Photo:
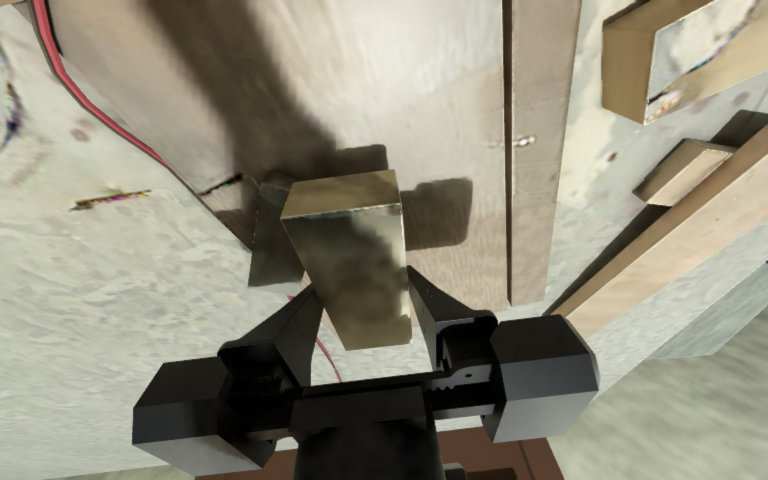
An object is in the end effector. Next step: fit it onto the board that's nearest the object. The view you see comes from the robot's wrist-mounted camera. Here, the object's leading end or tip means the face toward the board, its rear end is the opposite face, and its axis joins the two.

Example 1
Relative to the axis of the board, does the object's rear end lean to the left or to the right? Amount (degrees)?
Left, 0.7°
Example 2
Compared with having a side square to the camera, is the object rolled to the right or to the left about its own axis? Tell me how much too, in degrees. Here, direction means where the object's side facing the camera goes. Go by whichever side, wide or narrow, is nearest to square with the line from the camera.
Left, 9.1°
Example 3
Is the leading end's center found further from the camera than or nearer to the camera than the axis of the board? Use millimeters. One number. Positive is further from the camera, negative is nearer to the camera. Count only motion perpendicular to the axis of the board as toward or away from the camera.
8.9
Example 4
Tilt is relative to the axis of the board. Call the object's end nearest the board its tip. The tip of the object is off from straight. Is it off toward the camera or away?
toward
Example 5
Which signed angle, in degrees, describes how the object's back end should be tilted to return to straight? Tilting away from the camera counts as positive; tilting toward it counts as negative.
-1.7°
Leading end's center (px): x=364, y=261
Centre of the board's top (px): x=374, y=229
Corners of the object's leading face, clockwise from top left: x=292, y=181, x=395, y=168, x=408, y=309, x=347, y=316
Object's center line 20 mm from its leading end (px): x=365, y=282
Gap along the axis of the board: 27.8 mm
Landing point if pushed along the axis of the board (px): x=364, y=238
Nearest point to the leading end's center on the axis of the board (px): x=376, y=253
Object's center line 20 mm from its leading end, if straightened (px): x=365, y=282
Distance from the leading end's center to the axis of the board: 12.8 mm
